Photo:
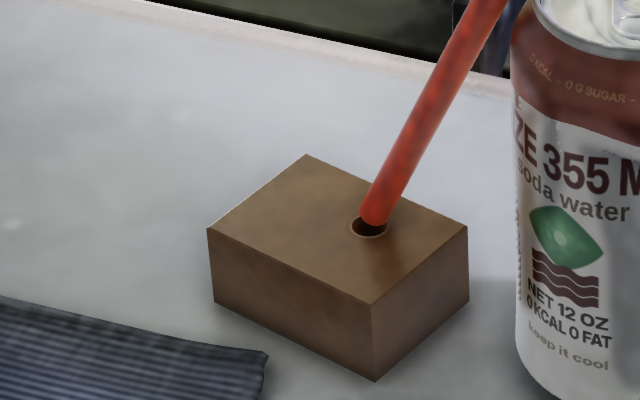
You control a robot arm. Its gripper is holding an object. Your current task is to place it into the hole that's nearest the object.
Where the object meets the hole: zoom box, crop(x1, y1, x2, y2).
crop(330, 150, 450, 270)
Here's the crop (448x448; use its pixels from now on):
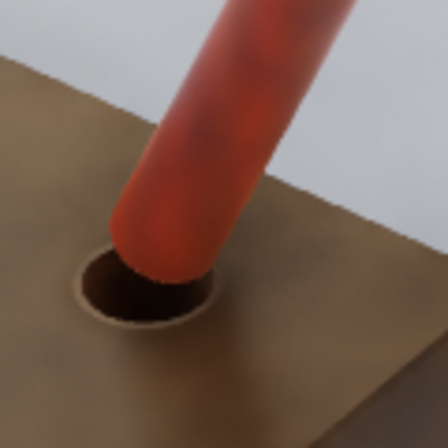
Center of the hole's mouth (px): [147, 281]
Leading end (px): [160, 241]
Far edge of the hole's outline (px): [145, 240]
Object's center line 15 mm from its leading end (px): [226, 120]
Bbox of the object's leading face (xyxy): [107, 195, 214, 286]
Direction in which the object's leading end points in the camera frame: [-0.31, 0.60, 0.74]
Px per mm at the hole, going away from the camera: 8.1
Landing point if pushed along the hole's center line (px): [161, 259]
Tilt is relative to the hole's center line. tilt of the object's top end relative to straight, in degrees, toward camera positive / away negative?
+14°
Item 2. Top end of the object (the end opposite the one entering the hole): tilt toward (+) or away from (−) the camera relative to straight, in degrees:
14°
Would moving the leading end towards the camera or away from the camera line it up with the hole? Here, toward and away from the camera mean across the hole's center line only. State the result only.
Towards
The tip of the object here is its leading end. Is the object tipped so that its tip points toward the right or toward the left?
Its tip points toward the left.
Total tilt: 25°
